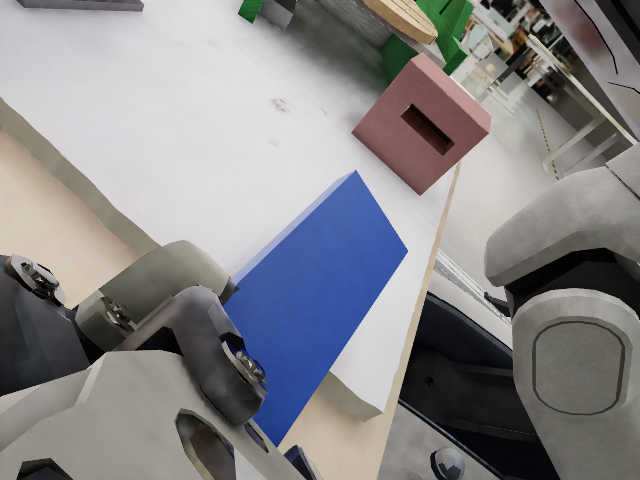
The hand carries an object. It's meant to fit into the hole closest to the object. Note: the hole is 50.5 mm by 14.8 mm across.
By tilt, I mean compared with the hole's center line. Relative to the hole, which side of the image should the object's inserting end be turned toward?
Left
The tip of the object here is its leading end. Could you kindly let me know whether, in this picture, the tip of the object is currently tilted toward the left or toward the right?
The tip is tilted toward the right.
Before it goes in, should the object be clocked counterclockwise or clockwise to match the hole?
counterclockwise
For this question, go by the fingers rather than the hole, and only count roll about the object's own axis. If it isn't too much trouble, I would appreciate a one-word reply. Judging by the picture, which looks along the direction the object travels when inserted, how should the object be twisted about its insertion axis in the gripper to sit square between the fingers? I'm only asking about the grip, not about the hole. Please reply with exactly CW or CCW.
CCW
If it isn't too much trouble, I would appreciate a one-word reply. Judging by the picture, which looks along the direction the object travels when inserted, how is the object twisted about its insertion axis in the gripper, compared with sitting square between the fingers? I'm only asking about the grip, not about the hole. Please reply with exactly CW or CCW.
CW
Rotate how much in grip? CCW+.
+9°
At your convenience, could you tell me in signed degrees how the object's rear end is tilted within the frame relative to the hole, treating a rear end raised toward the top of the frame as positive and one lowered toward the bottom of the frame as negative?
-9°
